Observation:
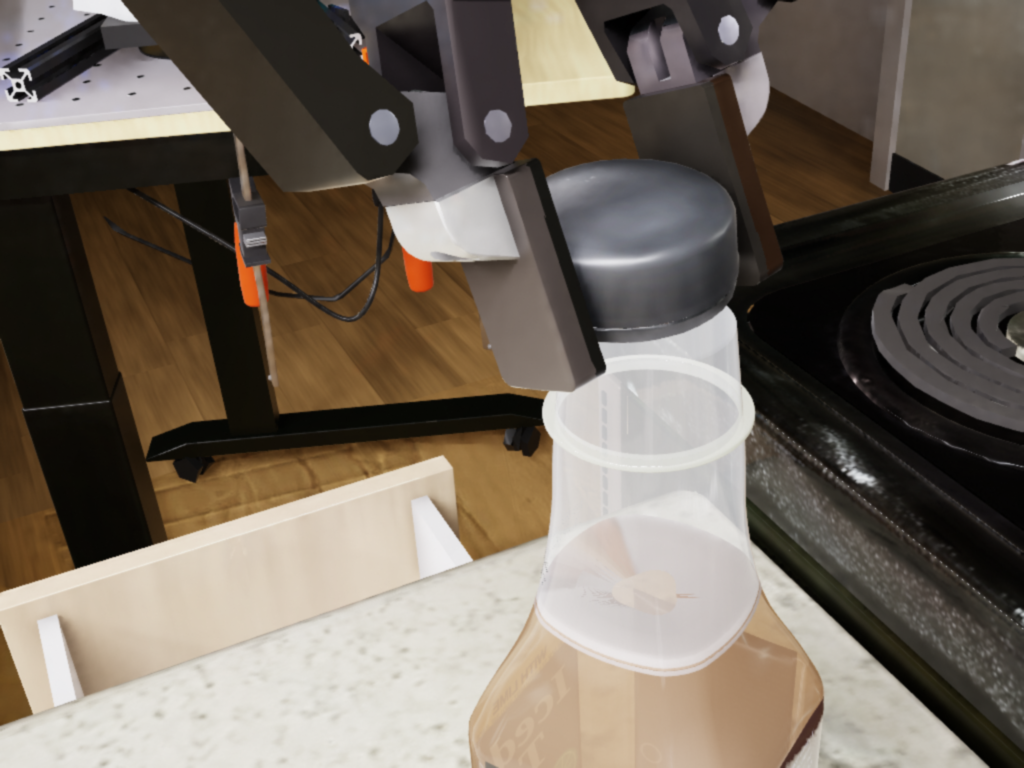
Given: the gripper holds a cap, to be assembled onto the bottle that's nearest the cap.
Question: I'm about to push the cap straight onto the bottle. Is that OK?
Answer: Not yet. Tilt the cap's back end 4 degrees to the far side, pivoting on its bottom. Move the cap 4.3 mm right and 7.0 mm to the near side. Then slide it straight on.
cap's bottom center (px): (624, 283)
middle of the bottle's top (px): (648, 320)
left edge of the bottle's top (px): (560, 321)
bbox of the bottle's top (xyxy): [562, 280, 737, 364]
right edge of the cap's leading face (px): (736, 280)
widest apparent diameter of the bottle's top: 175 px
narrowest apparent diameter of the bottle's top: 84 px
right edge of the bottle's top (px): (738, 319)
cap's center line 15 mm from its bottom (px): (622, 208)
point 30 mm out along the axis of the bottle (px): (648, 159)
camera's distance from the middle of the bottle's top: 21.6 cm
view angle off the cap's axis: 59 degrees
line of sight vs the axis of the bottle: 61 degrees
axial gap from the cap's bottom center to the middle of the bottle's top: 3.9 mm
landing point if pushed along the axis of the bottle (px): (624, 302)
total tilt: 4 degrees
